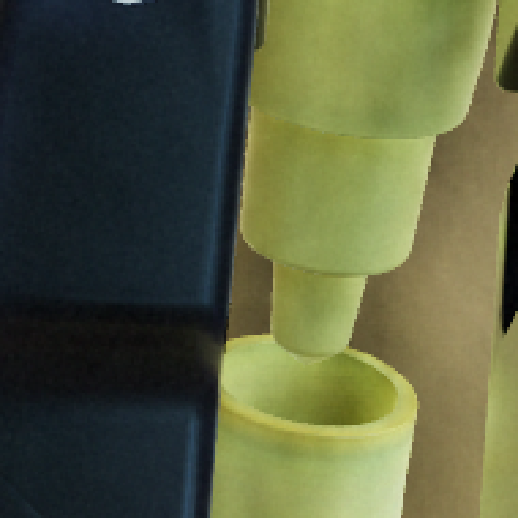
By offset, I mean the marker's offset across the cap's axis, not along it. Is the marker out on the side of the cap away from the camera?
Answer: No
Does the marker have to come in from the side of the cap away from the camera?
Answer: No
